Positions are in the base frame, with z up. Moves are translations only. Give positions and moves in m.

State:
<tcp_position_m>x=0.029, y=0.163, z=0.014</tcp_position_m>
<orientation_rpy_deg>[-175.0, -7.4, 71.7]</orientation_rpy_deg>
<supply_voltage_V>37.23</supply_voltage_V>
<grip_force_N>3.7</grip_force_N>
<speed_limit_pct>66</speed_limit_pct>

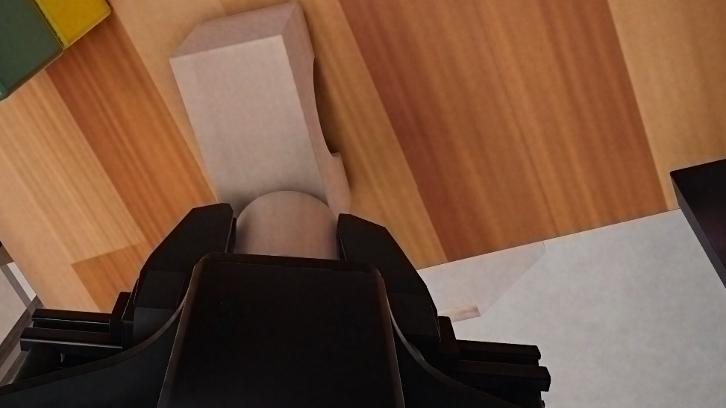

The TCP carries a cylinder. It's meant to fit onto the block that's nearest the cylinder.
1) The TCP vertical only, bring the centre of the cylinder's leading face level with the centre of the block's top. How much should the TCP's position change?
x=0.000, y=0.000, z=-0.004
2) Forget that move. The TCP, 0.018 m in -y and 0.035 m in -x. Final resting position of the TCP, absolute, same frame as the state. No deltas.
x=-0.006, y=0.145, z=0.014
